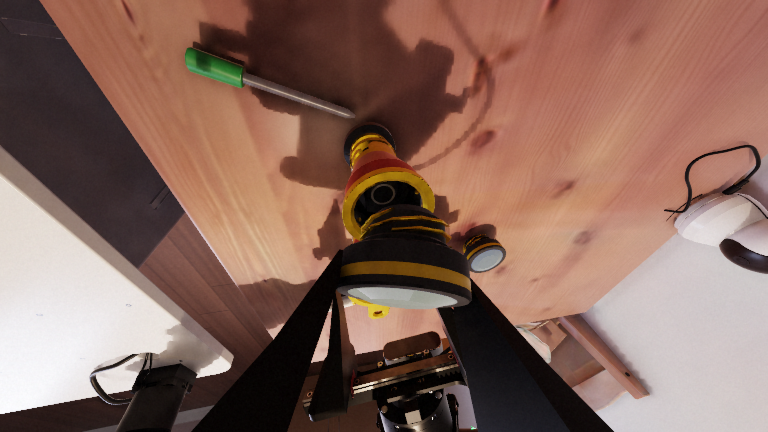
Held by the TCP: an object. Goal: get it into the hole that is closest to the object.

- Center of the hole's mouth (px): (389, 213)
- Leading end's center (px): (405, 219)
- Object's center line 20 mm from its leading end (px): (403, 260)
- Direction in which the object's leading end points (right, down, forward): [0.10, -0.88, 0.46]
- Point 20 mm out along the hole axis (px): (397, 237)
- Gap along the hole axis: 22 mm
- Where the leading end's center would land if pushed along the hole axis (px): (395, 193)
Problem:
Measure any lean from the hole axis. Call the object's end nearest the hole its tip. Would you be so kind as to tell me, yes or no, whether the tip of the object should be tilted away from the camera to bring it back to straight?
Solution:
Yes
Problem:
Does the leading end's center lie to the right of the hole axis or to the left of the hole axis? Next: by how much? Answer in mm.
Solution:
7 mm right
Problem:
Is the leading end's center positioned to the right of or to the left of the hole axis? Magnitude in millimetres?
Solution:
7 mm right
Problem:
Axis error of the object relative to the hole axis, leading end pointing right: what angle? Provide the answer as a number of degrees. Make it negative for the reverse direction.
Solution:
21
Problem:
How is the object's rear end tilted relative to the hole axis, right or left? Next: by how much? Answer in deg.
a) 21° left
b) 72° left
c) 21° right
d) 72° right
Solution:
a
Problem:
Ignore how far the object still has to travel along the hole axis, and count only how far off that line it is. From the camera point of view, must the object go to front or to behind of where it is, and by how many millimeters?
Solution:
To behind, 12 mm
